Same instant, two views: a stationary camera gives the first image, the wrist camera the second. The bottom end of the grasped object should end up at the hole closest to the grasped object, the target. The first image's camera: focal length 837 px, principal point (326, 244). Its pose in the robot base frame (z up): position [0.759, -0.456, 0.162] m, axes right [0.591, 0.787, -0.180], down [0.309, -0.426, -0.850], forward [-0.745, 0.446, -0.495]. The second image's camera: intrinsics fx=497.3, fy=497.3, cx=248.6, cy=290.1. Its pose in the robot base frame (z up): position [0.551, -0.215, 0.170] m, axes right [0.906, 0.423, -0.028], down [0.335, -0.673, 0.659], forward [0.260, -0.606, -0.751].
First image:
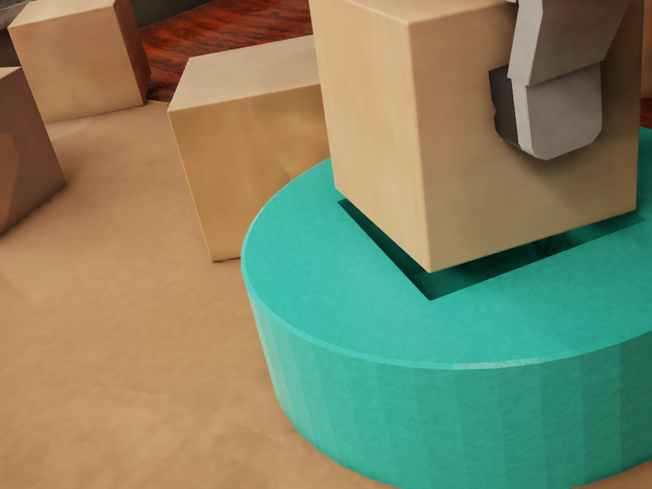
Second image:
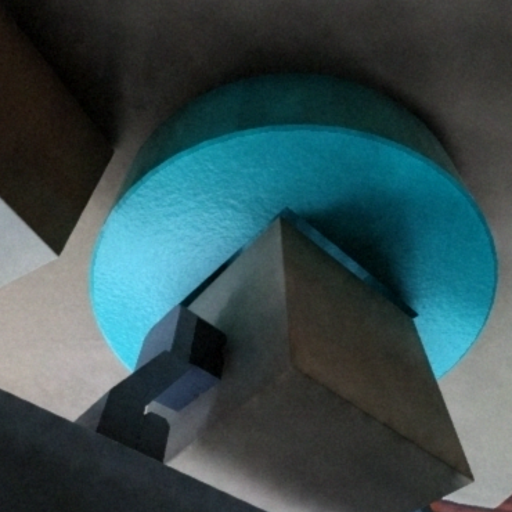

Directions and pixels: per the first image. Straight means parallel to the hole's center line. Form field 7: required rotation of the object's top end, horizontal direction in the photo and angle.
Left, 3°
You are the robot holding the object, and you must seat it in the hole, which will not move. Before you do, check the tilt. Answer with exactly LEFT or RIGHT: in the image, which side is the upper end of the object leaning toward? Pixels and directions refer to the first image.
RIGHT
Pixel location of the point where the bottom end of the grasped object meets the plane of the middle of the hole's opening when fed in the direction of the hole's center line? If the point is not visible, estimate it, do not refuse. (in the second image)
(286, 317)
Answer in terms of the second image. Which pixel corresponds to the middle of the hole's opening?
(289, 316)
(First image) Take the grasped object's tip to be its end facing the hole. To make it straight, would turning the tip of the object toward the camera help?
No
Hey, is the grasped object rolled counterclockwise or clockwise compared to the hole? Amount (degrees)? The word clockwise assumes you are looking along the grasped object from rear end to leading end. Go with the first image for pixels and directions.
counterclockwise, 1°
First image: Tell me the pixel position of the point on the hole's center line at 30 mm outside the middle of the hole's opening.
(468, 108)
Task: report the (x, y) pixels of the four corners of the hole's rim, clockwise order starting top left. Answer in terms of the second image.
(161, 318), (286, 205), (419, 315), (291, 395)
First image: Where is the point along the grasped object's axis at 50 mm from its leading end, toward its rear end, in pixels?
(465, 13)
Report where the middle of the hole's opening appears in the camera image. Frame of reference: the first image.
(478, 210)
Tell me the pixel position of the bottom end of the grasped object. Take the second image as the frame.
(287, 325)
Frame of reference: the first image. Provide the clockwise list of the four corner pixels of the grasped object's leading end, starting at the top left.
(334, 188), (507, 142), (637, 210), (429, 275)
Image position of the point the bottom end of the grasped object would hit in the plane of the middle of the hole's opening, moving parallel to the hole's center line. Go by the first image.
(475, 210)
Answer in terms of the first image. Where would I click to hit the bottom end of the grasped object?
(473, 198)
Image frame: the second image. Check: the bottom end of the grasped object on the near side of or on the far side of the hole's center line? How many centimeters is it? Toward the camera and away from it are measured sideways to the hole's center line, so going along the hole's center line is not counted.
far side, 0.05 cm
